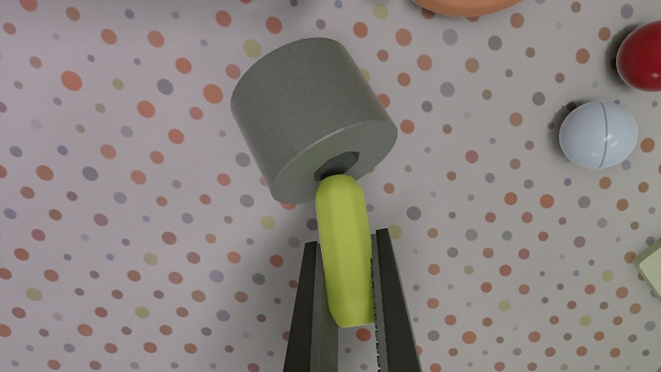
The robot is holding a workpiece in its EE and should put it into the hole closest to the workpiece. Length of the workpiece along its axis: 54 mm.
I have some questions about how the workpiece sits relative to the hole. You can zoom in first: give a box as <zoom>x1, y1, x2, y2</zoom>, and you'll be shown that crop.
<zoom>170, 62, 480, 372</zoom>
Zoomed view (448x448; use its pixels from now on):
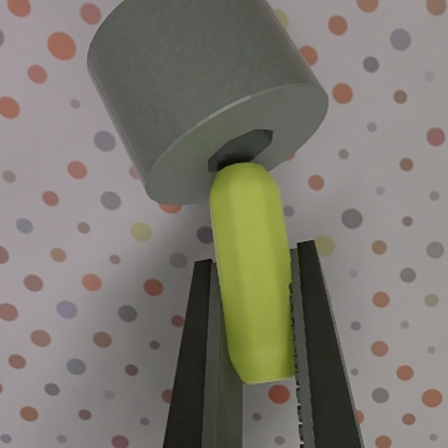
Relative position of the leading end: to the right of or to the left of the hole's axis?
Left
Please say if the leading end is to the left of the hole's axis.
Yes
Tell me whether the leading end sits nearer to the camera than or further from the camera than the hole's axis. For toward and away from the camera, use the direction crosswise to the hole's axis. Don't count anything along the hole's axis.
Further
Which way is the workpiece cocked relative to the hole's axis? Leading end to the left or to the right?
Right
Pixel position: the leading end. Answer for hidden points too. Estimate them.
[240, 170]
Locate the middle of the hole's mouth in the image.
[240, 151]
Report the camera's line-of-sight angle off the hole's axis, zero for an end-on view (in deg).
68.4 deg
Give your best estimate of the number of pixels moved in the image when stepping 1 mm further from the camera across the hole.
1.4
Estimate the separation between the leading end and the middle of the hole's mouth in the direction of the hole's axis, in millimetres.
2.9 mm
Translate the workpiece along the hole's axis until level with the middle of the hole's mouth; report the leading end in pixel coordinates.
[235, 161]
